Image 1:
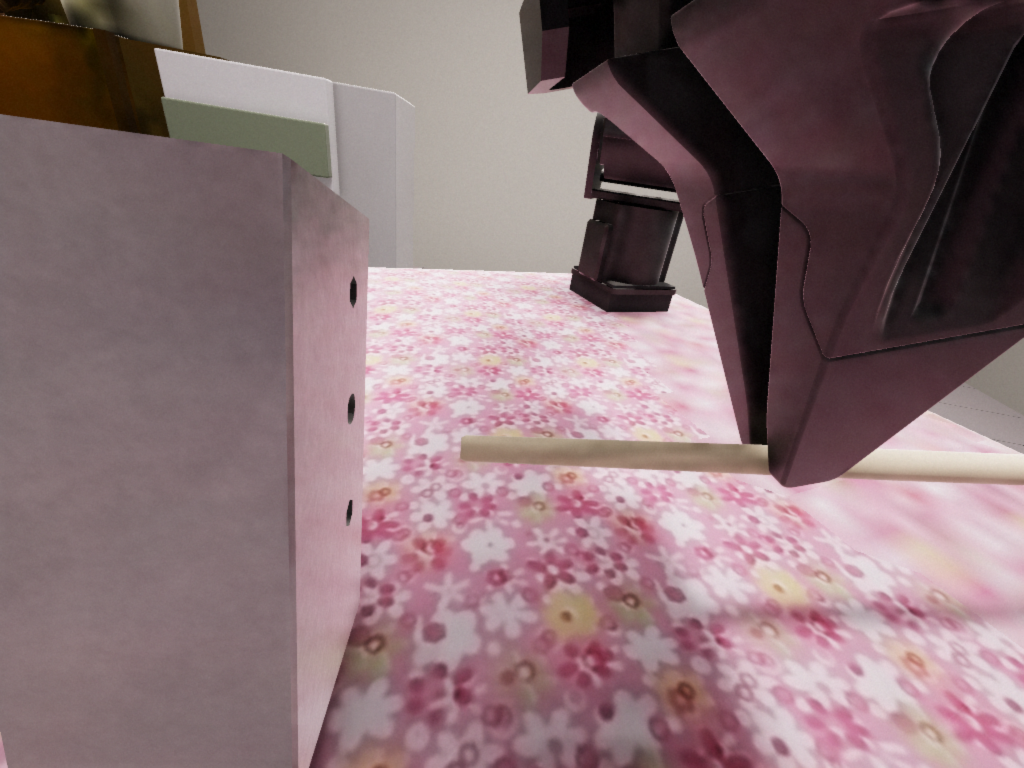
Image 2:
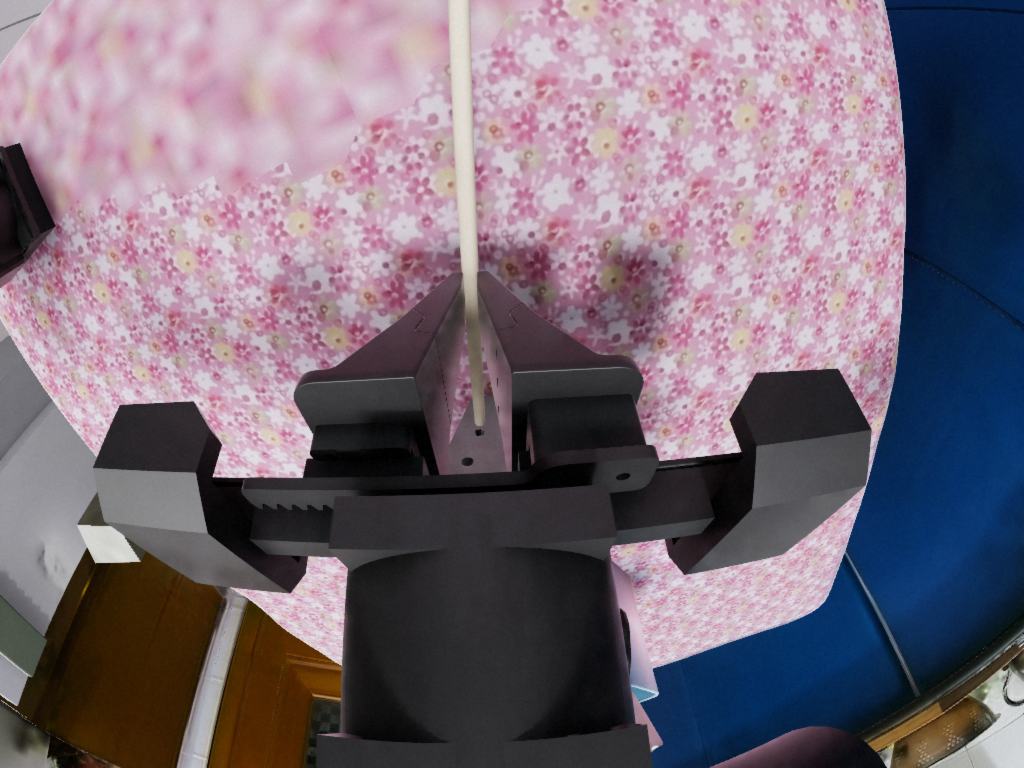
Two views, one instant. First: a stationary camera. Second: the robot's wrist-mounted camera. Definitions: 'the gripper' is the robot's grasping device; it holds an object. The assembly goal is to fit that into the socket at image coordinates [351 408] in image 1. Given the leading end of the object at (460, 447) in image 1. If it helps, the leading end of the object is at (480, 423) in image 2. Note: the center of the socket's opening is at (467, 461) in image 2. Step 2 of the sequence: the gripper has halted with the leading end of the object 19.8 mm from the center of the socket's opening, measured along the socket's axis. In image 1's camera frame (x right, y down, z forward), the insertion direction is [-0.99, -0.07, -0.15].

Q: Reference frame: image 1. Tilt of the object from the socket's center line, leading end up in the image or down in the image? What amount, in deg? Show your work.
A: Leading end at (460, 447)
50 mm back along its center line: (725, 458)
If it were straight, that would be at (723, 460)
The difference has a component of 2.2 px up in the image
At about 5.31 px/mm, that's 2.2 / 5.31 = 0.4 mm
Its rear end leans asin(0.4 / 50) = 0° that way
Answer: 0°

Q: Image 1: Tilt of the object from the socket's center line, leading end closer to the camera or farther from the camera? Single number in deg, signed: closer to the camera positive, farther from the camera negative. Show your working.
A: Leading end at (460, 447)
50 mm back along its center line: (725, 458)
If it were straight, that would be at (723, 460)
The difference has a component of 2.8 px closer to the camera
At about 3.42 px/mm, that's 2.8 / 3.42 = 0.8 mm
Its rear end leans asin(0.8 / 50) = 1° that way, so its leading end points farther from the camera
Answer: -1

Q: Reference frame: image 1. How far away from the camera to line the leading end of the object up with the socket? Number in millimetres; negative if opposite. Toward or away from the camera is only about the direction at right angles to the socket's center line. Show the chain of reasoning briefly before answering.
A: Image 1: leading end at (460, 447), socket at (351, 408)
Image 2: leading end at (480, 423), socket at (467, 461)
Let g be the gap along the axis, d the offset away from image 1's camera, and s the offset downward in image 1
s ≈ 5.8 mm
In image 1 it looks 18.4 mm out along the axis: 0.98 g + 0.21 d - 0.01 s = 18.4
In image 2 it looks 7.2 mm across the axis (right is positive): -0.77 d + 0.64 s = 7.2
Solving: g = 19.8 mm, d = -4.5 mm
Answer: 4.5
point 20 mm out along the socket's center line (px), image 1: (463, 415)
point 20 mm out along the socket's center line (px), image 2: (463, 427)
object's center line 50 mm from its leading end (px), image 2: (473, 316)
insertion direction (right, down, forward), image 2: [0.02, 0.83, 0.56]
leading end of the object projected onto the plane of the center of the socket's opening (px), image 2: (483, 457)
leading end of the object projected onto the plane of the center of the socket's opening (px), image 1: (341, 442)

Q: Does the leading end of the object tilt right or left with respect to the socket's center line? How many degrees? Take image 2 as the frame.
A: 0°

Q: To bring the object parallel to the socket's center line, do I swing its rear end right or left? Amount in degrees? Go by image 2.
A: 0°
